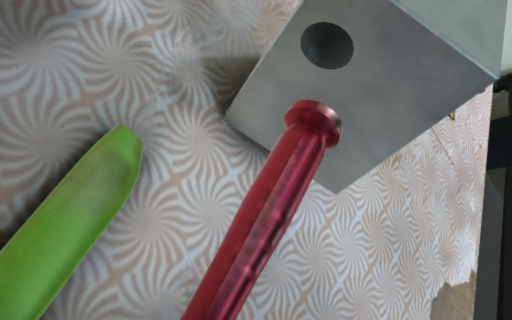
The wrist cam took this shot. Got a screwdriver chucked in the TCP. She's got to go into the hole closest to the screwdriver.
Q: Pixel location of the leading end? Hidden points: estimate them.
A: (316, 119)
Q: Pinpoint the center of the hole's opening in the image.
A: (326, 46)
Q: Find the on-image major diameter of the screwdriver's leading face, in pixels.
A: 59 px
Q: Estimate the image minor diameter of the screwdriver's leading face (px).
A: 38 px
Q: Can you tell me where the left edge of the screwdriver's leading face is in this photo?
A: (290, 105)
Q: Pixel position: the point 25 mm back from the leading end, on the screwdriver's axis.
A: (270, 203)
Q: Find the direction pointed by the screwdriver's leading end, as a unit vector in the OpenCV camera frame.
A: [0.44, -0.73, 0.53]
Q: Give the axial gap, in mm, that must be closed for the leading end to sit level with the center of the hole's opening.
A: 25 mm
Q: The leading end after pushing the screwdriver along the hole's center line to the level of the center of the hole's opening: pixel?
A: (345, 55)
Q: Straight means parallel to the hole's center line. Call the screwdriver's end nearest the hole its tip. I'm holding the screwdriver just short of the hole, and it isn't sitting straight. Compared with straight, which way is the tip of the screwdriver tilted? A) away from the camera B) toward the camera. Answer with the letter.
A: B
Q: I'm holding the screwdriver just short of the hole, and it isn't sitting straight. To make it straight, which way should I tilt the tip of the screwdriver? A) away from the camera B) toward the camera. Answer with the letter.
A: A
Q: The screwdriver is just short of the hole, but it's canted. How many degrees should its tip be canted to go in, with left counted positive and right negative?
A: +3°
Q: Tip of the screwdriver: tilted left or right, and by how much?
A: Right by 3°
